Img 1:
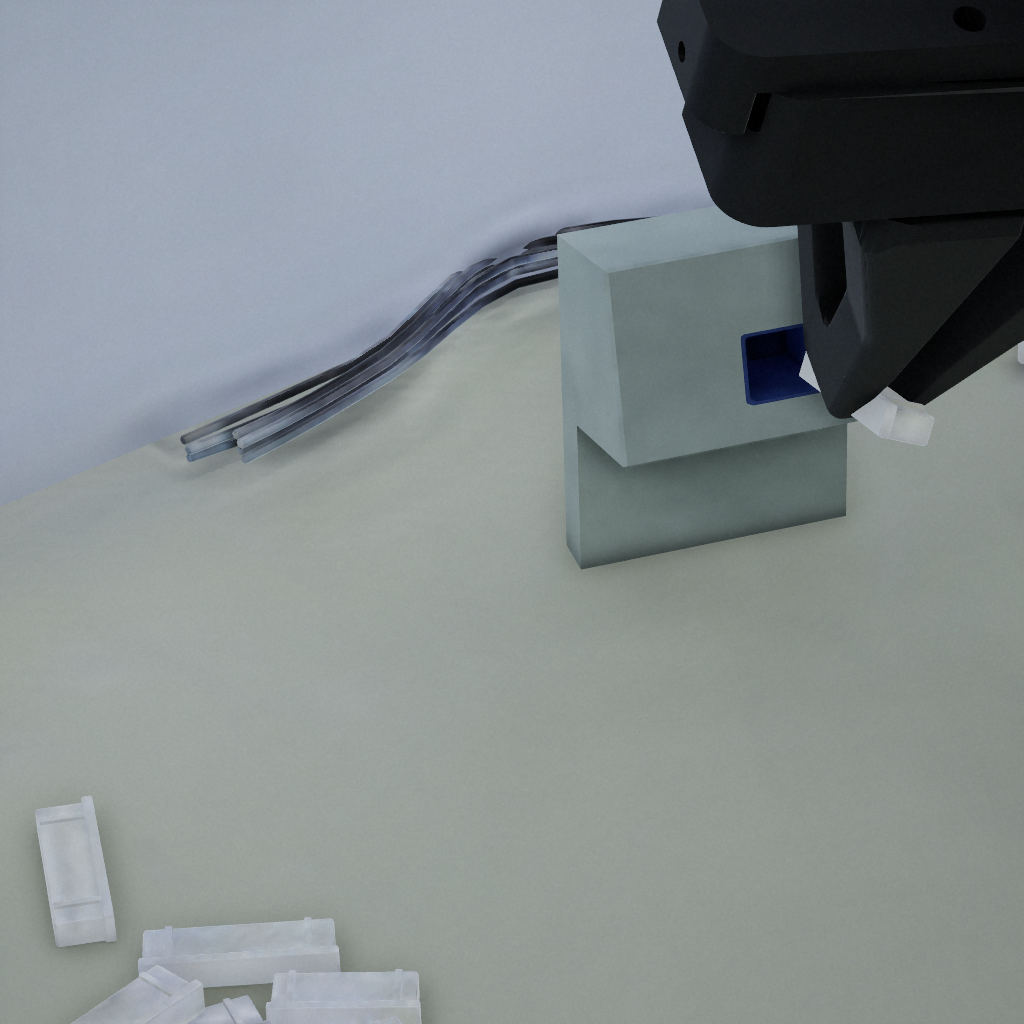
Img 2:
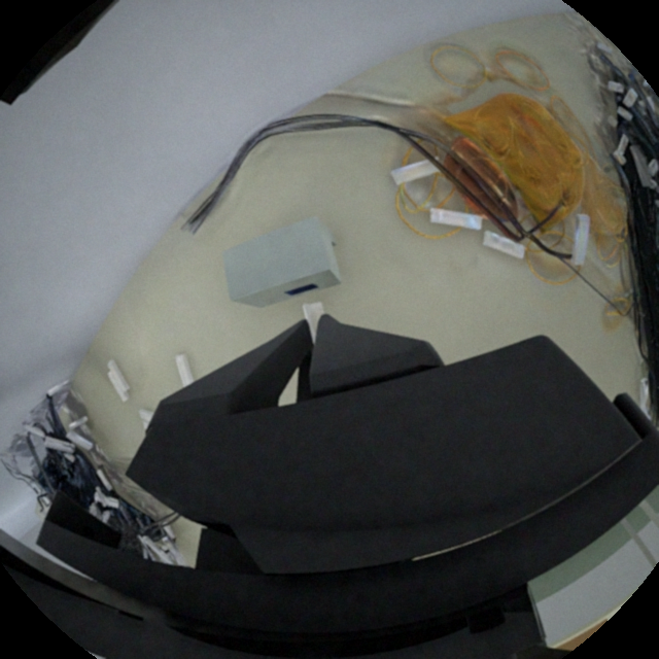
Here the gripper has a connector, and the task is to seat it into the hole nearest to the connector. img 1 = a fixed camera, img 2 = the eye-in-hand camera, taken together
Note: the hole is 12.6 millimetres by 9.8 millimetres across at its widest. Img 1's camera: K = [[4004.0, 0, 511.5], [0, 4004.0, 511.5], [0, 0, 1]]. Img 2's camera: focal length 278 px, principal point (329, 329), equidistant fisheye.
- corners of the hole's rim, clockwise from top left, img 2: (285, 292), (312, 283), (318, 287), (292, 295)
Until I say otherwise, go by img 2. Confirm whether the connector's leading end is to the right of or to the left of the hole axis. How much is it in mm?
2.8 mm right
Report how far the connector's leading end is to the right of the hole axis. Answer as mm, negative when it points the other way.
+2.8
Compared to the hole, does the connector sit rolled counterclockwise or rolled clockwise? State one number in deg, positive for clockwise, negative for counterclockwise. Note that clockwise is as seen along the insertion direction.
+22
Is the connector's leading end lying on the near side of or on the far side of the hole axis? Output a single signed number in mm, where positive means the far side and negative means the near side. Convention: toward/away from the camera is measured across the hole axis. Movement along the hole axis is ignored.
-1.6
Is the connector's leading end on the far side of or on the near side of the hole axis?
near side
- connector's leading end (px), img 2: (311, 303)
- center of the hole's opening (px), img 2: (301, 289)
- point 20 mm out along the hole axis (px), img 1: (839, 399)
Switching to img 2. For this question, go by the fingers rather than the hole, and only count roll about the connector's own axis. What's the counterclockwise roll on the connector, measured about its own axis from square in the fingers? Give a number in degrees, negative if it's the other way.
-16
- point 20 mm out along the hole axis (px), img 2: (312, 333)
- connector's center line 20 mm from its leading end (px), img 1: (878, 404)
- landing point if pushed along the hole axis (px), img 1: (808, 352)
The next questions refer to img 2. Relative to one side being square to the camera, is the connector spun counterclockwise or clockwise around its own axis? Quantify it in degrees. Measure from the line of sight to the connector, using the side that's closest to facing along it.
Hard to tell from this view: probably between 15 degrees clockwise and 13 degrees counterclockwise. A closer look or another angle would help.
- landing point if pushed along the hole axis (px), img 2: (308, 287)
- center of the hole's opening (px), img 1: (789, 362)
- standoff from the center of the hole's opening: 7.1 mm
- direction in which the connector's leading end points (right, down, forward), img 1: [-0.28, -0.30, 0.91]
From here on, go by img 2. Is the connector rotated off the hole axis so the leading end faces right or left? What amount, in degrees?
0 degrees
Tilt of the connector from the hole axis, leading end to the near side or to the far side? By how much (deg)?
0 degrees
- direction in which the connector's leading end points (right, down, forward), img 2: [-0.24, -0.97, 0.07]
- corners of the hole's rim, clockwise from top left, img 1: (744, 337), (827, 321), (832, 386), (750, 402)
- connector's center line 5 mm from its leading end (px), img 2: (314, 314)
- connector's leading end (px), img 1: (826, 365)
